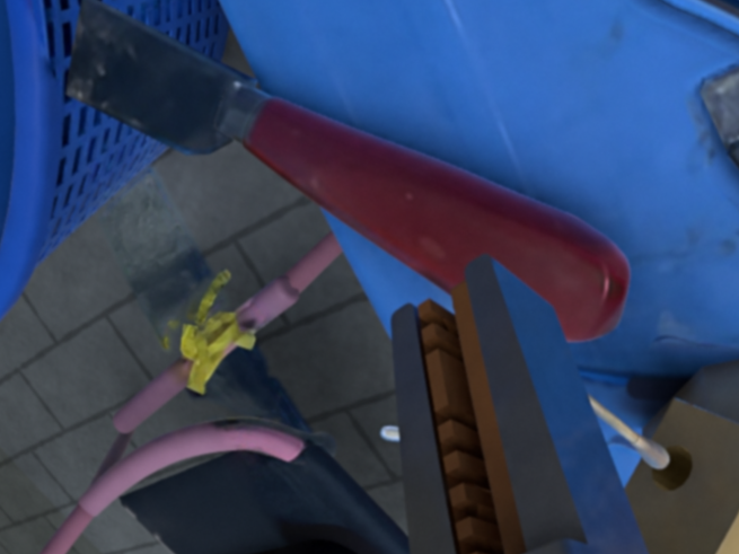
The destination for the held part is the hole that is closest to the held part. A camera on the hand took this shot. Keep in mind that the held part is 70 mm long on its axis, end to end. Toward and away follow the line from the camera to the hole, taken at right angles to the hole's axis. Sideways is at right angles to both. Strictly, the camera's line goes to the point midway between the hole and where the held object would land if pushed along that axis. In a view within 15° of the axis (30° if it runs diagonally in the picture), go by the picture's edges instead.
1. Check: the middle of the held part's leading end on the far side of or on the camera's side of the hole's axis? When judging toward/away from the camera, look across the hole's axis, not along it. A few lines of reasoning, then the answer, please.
Leading end at (663, 461), hole at (671, 467)
Gap along the axis ≈ 7.0 mm
Pushed straight in, it lands at (679, 472)
Its miss has a component of 8.8 px towards the camera
Scale that way ≈ 3.68 px/mm
Offset = 8.8 / 3.68 = 2.4 mm
So: camera's side
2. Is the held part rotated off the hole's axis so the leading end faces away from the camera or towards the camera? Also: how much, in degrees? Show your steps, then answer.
If it were straight, the held part would be seen about 37° from end-on
It's seen about 29° from end-on
Its tail end leans 37 - 29 = 8° towards the camera, so its leading end points away from the camera
So: away, 8°
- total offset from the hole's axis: 2.4 mm
